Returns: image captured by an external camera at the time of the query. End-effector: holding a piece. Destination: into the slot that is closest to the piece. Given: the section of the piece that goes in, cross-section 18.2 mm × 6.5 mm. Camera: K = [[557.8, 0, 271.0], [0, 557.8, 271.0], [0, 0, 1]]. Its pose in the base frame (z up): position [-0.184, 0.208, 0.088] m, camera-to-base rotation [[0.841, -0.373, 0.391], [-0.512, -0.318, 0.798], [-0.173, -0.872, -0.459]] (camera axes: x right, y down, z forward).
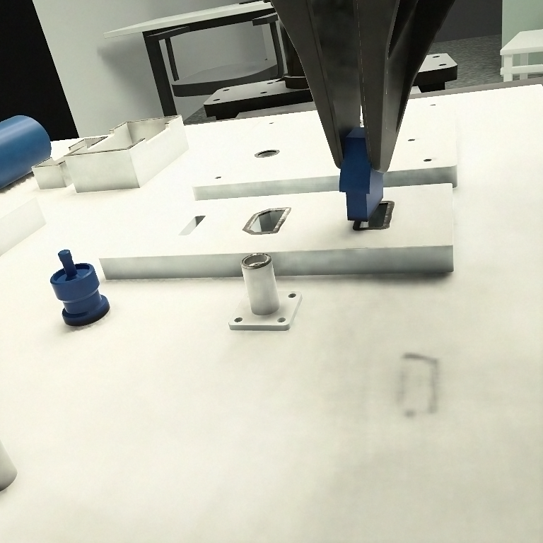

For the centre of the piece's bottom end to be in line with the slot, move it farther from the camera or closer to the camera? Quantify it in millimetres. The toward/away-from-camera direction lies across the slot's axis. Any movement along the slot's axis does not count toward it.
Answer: 1 mm farther

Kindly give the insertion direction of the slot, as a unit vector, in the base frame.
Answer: [0.00, 0.00, -1.00]

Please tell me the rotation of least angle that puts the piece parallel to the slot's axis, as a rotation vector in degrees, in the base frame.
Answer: [-4, 0, 0]

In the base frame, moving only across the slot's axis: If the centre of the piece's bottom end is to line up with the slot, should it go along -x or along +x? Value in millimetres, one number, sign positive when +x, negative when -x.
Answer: 3

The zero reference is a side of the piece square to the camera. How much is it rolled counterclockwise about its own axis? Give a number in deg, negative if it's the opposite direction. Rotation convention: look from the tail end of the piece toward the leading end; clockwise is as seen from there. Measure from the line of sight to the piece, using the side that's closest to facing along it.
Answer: -18

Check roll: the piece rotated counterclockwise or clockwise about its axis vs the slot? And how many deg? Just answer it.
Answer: 10° clockwise

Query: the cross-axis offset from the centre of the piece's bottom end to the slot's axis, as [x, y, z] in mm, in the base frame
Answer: [2.5, -0.7, 0.0]

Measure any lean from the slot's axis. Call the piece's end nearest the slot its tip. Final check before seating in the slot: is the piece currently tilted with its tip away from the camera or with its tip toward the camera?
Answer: It is tilted with its tip 3° away from the camera.

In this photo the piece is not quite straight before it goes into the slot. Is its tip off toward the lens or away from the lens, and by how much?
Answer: Away from the lens, 3°

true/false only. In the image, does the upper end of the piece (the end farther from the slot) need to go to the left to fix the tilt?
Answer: true

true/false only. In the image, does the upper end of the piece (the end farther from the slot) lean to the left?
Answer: false

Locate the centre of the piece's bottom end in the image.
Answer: (365, 208)

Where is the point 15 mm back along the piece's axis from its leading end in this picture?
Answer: (364, 164)

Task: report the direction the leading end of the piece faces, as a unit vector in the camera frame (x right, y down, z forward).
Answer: [0.13, 0.85, 0.52]

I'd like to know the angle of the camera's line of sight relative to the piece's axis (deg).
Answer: 64

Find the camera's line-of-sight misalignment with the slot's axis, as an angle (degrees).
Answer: 67

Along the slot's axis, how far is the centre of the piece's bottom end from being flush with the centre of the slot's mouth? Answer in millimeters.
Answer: 3 mm

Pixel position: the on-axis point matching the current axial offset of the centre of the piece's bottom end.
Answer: (373, 206)

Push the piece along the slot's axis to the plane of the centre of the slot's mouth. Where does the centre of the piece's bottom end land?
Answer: (366, 216)
